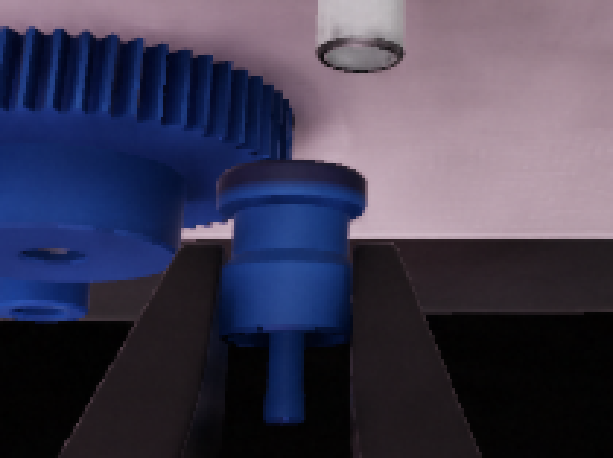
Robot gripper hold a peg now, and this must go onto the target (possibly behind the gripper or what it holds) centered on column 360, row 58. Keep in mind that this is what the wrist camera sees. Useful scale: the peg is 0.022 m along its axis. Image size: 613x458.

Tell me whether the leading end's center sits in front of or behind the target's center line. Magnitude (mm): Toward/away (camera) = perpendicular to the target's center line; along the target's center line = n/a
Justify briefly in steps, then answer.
Leading end at [292, 177], target at [360, 58]
Gap along the axis ≈ 9.2 mm
Pushed straight on, it lands at [297, 87]
Its miss has a component of 30.5 px away from the viewer
Scale that way ≈ 3.62 px/mm
Offset = 30.5 / 3.62 = 8.4 mm
Answer: behind, 8.4 mm
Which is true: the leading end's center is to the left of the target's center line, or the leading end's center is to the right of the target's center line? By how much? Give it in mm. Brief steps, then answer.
Leading end at [292, 177], target at [360, 58]
Gap along the axis ≈ 9.2 mm
Pushed straight on, it lands at [297, 87]
Its miss has a component of 61.9 px to the left
Scale that way ≈ 10.32 px/mm
Offset = 61.9 / 10.32 = 6.0 mm
Answer: left, 6.0 mm
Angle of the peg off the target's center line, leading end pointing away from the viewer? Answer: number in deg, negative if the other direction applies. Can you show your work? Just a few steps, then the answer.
If it were straight, the peg would be seen about 74° from end-on
It's seen about 76° from end-on
Its tail end leans 76 - 74 = 2° away from the viewer, so its leading end points toward the viewer
Answer: -2
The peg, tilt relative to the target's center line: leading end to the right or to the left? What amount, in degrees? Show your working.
Leading end at [292, 177]
20 mm back along its center line: [284, 397]
If it were straight, that would be at [282, 396]
The difference has a component of 1.3 px to the right
At about 11.21 px/mm, that's 1.3 / 11.21 = 0.1 mm
Its tail end leans asin(0.1 / 20) = 0° that way
Answer: 0 deg
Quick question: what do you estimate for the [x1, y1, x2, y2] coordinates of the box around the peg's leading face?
[217, 158, 367, 194]
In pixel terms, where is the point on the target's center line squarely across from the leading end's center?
[358, 152]
